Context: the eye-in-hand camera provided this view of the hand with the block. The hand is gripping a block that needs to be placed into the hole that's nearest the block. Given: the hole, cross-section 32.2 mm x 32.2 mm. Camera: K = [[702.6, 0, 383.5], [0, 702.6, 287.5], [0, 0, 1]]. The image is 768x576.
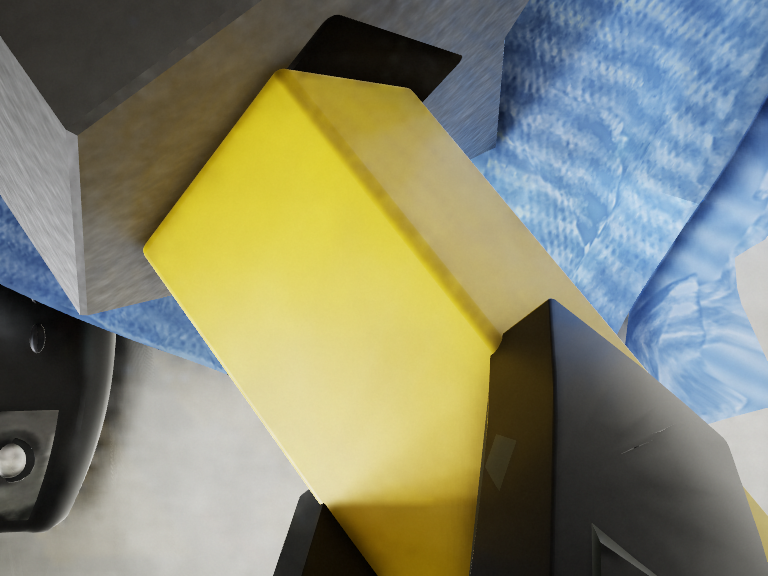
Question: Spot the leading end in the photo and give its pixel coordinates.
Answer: (281, 161)
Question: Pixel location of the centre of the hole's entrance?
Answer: (319, 142)
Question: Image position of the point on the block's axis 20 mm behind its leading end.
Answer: (386, 297)
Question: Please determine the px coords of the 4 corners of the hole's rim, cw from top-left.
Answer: (331, 12), (465, 56), (313, 219), (149, 242)
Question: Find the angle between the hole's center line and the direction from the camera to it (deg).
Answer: 68
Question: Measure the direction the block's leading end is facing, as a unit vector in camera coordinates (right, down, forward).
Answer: [-0.60, -0.78, 0.18]
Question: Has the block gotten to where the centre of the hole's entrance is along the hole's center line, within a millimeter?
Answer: yes
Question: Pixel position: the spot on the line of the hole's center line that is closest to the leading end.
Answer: (320, 142)
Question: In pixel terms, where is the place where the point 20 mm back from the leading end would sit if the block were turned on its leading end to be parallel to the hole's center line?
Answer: (385, 298)
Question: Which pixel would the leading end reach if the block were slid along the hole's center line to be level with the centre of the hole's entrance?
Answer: (280, 161)
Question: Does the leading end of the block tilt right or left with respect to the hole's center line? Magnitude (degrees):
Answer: 0°
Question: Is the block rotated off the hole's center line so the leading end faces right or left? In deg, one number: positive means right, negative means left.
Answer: 0
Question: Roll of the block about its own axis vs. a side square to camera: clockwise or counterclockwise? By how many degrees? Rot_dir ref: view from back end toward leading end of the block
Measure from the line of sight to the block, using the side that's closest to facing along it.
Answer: 29° counterclockwise
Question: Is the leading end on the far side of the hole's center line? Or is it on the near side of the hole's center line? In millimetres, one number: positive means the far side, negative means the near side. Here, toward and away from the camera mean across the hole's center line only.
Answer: -2.7
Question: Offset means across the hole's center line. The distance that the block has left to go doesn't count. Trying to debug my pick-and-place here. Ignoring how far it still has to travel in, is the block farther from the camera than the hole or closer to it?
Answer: Closer
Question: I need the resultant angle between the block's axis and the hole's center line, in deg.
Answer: 0
